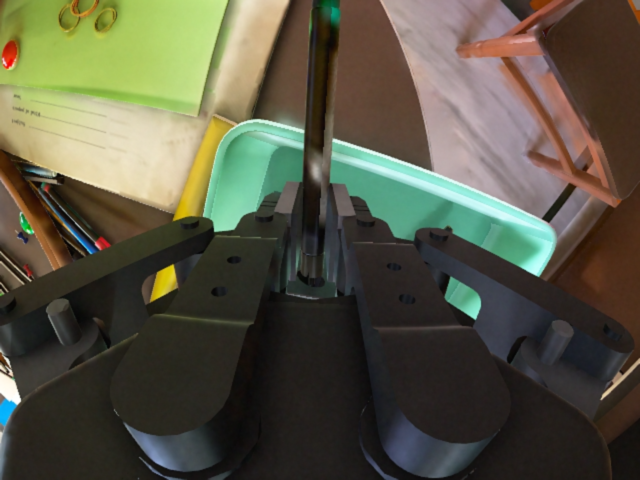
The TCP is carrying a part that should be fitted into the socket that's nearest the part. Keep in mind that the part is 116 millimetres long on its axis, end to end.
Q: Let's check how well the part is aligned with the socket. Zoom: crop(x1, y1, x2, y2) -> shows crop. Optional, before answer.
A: crop(220, 180, 360, 320)
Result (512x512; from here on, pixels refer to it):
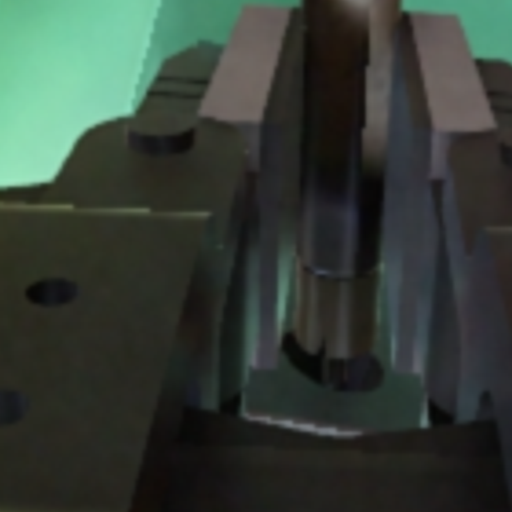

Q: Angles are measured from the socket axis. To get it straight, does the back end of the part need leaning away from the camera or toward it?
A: Away from the camera

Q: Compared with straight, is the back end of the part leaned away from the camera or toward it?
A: Toward the camera

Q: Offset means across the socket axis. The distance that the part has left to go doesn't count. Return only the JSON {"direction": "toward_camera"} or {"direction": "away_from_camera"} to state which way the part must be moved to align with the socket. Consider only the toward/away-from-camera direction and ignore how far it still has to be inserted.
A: {"direction": "away_from_camera"}

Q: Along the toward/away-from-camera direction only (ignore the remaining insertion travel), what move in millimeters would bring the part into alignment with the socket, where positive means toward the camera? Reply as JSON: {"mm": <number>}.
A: {"mm": -7}

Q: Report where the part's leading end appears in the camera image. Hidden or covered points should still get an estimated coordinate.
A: [333, 386]

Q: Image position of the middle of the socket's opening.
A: [332, 359]

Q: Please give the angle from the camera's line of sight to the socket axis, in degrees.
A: 58

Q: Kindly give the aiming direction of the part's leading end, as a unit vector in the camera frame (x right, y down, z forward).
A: [-0.05, 0.88, 0.47]

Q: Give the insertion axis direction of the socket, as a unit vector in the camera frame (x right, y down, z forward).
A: [-0.32, 0.85, 0.42]

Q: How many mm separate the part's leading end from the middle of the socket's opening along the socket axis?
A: 1 mm

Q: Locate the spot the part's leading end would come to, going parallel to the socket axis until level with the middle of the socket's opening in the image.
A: [331, 391]

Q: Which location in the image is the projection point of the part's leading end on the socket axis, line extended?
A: [334, 354]
